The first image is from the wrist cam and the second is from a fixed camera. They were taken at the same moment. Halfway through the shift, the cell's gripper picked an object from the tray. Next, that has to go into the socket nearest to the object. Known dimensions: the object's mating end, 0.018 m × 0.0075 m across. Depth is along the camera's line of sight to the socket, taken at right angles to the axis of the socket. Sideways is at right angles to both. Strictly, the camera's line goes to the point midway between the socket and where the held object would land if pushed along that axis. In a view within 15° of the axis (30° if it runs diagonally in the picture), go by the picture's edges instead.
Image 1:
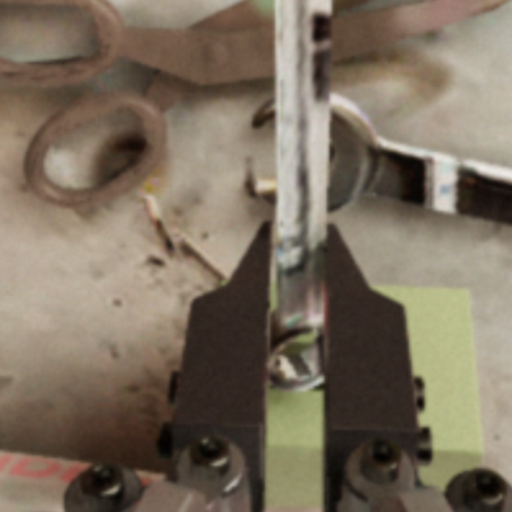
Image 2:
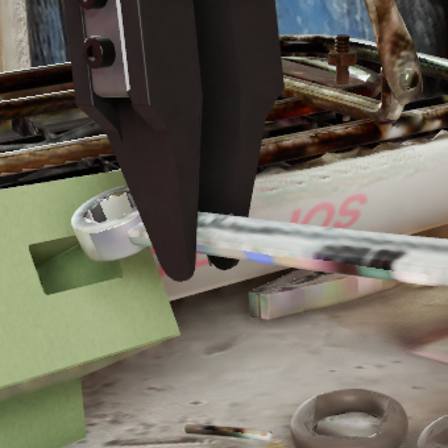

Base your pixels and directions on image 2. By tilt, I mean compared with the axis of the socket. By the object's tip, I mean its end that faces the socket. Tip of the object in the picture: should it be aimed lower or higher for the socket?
lower

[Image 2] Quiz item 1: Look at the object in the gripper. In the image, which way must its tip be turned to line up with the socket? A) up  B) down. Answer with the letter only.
B

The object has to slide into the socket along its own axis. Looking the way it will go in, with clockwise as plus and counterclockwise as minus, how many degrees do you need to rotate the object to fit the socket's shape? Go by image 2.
+23.4°

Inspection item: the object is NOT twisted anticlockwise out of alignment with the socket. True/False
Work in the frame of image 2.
False

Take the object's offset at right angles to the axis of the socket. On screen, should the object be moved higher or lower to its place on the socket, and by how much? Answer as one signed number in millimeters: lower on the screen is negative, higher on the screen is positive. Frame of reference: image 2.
-6.5 mm

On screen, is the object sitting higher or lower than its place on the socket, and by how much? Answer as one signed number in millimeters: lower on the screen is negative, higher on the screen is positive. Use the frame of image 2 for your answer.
+6.5 mm

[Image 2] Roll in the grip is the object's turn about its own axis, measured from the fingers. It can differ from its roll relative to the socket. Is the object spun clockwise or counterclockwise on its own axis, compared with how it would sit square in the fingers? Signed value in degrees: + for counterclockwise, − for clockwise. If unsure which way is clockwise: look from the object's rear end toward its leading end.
21.5

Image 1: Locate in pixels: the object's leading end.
(299, 379)

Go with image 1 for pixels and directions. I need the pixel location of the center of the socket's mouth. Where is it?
(302, 365)

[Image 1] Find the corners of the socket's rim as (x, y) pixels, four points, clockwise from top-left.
(255, 341), (350, 344), (350, 391), (251, 388)

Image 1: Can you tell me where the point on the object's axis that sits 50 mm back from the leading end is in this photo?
(297, 171)

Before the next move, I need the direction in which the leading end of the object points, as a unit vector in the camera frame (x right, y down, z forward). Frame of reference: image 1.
[-0.01, 0.90, 0.43]

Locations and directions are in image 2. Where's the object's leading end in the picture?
(89, 218)

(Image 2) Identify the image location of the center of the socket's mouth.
(77, 261)

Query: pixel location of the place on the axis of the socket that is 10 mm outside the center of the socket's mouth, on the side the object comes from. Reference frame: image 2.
(104, 246)

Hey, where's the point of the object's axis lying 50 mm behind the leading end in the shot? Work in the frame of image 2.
(273, 239)

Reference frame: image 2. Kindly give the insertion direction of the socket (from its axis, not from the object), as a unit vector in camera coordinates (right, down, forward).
[-0.67, 0.27, 0.69]

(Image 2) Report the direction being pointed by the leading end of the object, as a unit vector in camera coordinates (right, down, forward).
[-0.77, -0.12, 0.63]

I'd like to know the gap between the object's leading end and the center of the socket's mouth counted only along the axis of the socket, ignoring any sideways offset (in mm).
8.1 mm

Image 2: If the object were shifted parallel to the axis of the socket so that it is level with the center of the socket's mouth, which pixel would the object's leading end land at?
(67, 230)

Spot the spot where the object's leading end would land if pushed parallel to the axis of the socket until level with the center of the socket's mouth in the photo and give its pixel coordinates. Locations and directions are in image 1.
(299, 394)

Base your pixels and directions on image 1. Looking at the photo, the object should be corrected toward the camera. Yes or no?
No

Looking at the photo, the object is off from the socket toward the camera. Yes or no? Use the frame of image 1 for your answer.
Yes
